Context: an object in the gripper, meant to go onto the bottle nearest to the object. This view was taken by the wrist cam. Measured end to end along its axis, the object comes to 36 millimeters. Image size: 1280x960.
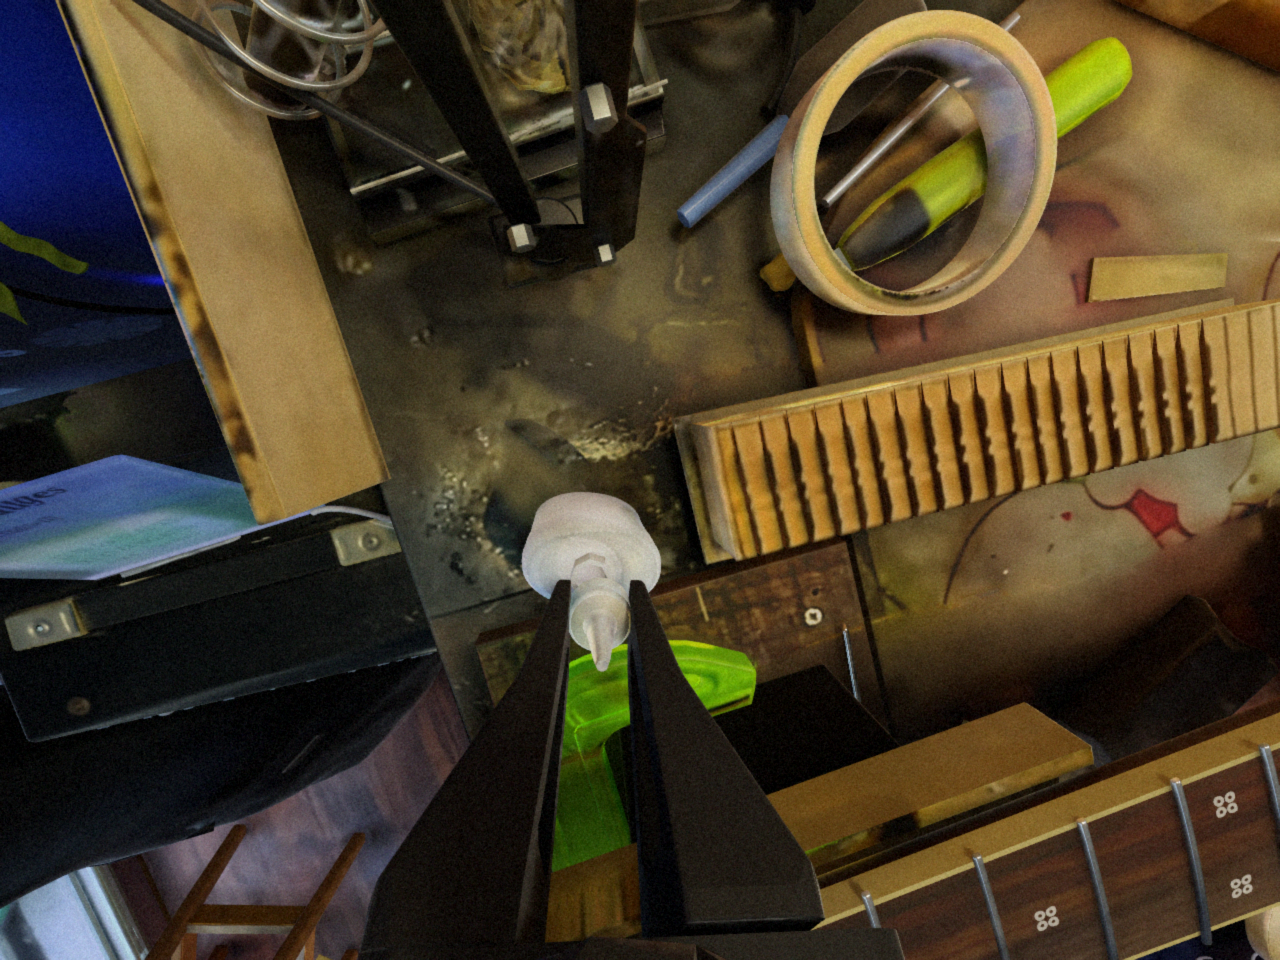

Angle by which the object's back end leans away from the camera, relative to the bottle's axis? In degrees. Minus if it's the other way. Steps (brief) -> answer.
If it were straight, the object would be seen about 20° from end-on
It's seen about 19° from end-on
Its back end leans 20 - 19 = 1° nearer to the camera, so its leading end points further from the camera
Answer: -1

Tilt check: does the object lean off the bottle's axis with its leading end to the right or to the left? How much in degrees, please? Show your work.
Leading end at (599, 607)
30 mm back along its center line: (601, 654)
If it were straight, that would be at (603, 656)
The difference has a component of 1.8 px to the left
At about 4.69 px/mm, that's 1.8 / 4.69 = 0.4 mm
Its back end leans asin(0.4 / 30) = 1° that way, so its leading end points to the right
Answer: 1 deg right

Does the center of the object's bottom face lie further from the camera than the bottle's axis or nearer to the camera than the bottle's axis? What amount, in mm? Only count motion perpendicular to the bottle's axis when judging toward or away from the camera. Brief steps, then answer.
Leading end at (599, 607), bottle at (591, 579)
Gap along the axis ≈ 15.1 mm
Pushed straight on, it lands at (597, 589)
Its miss has a component of 9.9 px further from the camera
Scale that way ≈ 3.3 px/mm
Offset = 9.9 / 3.3 = 3.0 mm
Answer: 3.0 mm further
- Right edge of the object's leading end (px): (630, 604)
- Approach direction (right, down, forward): [-0.10, -0.13, 0.99]
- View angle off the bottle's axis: 17 deg
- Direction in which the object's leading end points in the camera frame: [-0.09, -0.12, 0.99]
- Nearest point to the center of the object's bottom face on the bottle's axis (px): (592, 597)
